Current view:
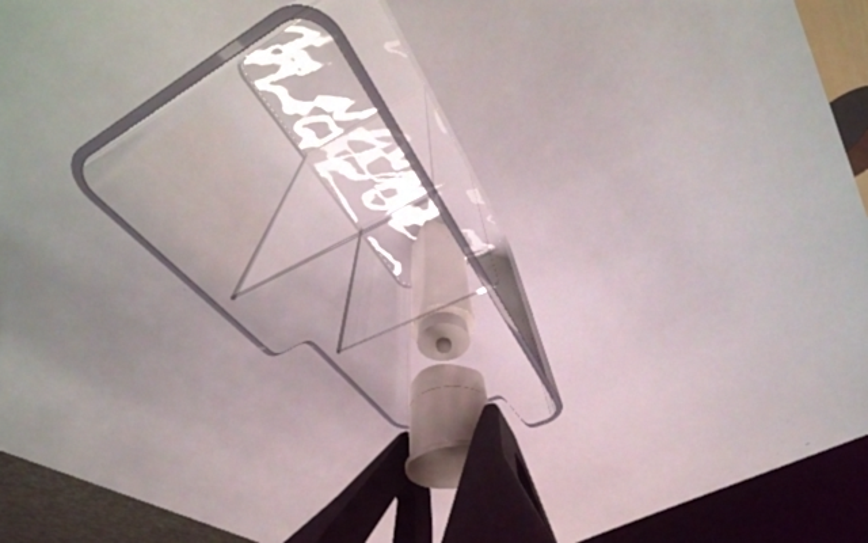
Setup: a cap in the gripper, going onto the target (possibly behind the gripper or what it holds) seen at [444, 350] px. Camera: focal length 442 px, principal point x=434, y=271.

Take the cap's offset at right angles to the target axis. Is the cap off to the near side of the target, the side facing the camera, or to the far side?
near
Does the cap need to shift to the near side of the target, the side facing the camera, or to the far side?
far
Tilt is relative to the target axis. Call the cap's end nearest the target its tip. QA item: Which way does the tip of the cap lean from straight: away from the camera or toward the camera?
The tip leans 6° toward the camera.
